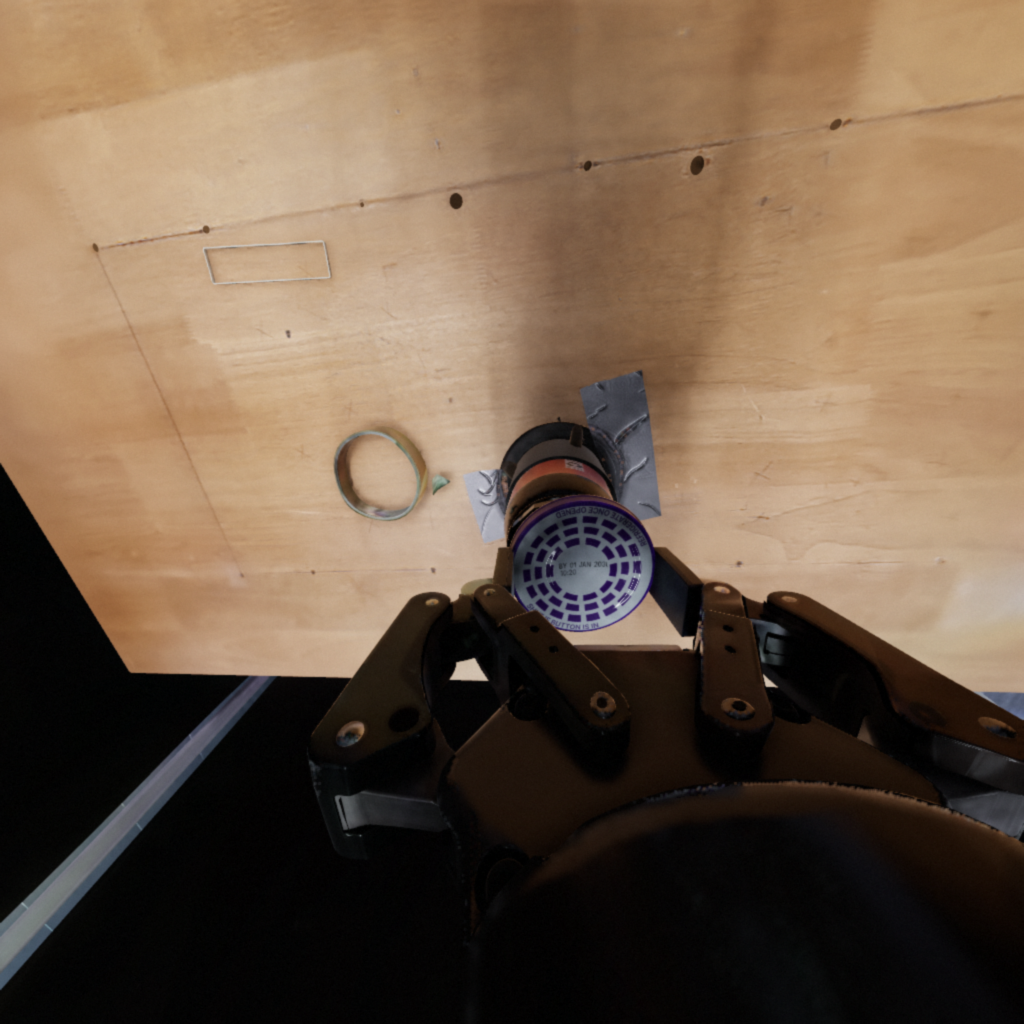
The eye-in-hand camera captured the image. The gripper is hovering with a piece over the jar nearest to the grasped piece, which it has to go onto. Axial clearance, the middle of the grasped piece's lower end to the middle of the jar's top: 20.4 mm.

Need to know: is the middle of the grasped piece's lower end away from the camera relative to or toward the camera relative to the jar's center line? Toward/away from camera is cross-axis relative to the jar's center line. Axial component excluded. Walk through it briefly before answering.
Leading end at [578, 563], jar at [561, 555]
Gap along the axis ≈ 20.4 mm
Pushed straight on, it lands at [576, 543]
Its miss has a component of 10.5 px toward the camera
Scale that way ≈ 1.69 px/mm
Offset = 10.5 / 1.69 = 6.2 mm
=> toward
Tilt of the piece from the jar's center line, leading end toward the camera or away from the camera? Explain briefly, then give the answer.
Leading end at [578, 563]
10 mm back along its center line: [582, 573]
If it were straight, that would be at [580, 574]
The difference has a component of 0.6 px toward the camera
At about 1.96 px/mm, that's 0.6 / 1.96 = 0.3 mm
Its tail end leans asin(0.3 / 10) = 2° that way, so its leading end points away from the camera
=> away
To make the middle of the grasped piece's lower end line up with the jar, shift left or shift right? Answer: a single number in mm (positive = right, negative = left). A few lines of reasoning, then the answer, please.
Leading end at [578, 563], jar at [561, 555]
Gap along the axis ≈ 20.4 mm
Pushed straight on, it lands at [576, 543]
Its miss has a component of 15.5 px right
Scale that way ≈ 1.91 px/mm
Offset = 15.5 / 1.91 = 8.1 mm
=> -8.1
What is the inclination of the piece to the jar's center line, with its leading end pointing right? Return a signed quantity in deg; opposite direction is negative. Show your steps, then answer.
Leading end at [578, 563]
10 mm back along its center line: [582, 573]
If it were straight, that would be at [580, 574]
The difference has a component of 2.3 px right
At about 2.29 px/mm, that's 2.3 / 2.29 = 1.0 mm
Its tail end leans asin(1.0 / 10) = 6° that way, so its leading end points left
=> -6
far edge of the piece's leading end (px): [584, 622]
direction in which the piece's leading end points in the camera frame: [0.01, -0.33, 0.95]
